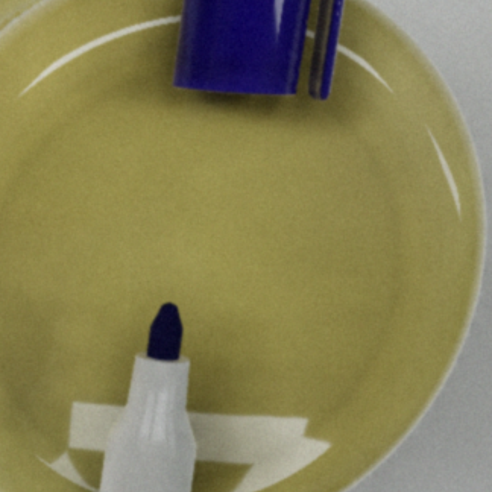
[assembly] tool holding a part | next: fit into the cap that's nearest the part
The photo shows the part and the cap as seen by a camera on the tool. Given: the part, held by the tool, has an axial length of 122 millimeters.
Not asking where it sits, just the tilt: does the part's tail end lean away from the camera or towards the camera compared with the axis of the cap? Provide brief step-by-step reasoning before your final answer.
Leading end at [170, 301]
20 mm back along its center line: [151, 444]
If it were straight, that would be at [151, 442]
The difference has a component of 2.5 px towards the camera
At about 2.3 px/mm, that's 2.5 / 2.3 = 1.1 mm
Its tail end leans asin(1.1 / 20) = 3° that way, so its leading end points away from the camera
=> towards

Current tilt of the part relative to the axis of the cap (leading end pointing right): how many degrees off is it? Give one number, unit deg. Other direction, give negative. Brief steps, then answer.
Leading end at [170, 301]
20 mm back along its center line: [151, 444]
If it were straight, that would be at [151, 442]
The difference has a component of 0.4 px right
At about 7.23 px/mm, that's 0.4 / 7.23 = 0.1 mm
Its tail end leans asin(0.1 / 20) = 0° that way
=> 0
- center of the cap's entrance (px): [232, 91]
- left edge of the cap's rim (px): [181, 87]
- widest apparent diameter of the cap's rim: 104 px
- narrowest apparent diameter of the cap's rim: 4 px
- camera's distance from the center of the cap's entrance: 16.0 cm
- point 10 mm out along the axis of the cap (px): [221, 171]
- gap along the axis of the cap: 26.5 mm
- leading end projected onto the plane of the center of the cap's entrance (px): [198, 91]
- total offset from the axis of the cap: 7.9 mm
